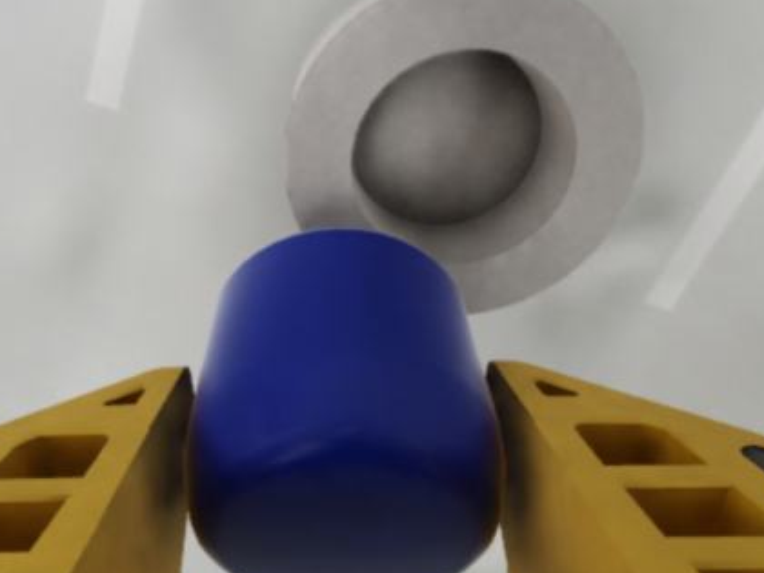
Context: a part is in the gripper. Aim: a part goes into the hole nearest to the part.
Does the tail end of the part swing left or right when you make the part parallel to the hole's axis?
Right

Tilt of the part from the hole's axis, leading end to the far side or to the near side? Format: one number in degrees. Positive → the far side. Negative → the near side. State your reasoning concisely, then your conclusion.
Leading end at [338, 320]
30 mm back along its center line: [343, 481]
If it were straight, that would be at [345, 451]
The difference has a component of 32.7 px to the far side
At about 5.91 px/mm, that's 32.7 / 5.91 = 5.5 mm
Its tail end leans asin(5.5 / 30) = 11° that way, so its leading end points to the near side
Answer: -11

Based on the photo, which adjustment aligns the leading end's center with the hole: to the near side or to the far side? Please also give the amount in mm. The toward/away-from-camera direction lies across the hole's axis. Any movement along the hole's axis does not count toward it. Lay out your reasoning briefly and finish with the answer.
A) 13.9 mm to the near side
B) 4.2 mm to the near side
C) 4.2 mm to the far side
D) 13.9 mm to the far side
Leading end at [338, 320], hole at [463, 163]
Gap along the axis ≈ 20.3 mm
Pushed straight in, it lands at [336, 265]
Its miss has a component of 61.7 px to the far side
Scale that way ≈ 4.44 px/mm
Offset = 61.7 / 4.44 = 13.9 mm
Answer: A

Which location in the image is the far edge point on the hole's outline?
[487, 258]

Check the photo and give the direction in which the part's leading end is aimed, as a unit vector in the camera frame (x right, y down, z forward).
[0.01, -0.53, 0.85]

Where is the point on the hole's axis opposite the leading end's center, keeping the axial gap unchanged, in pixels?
[491, 202]
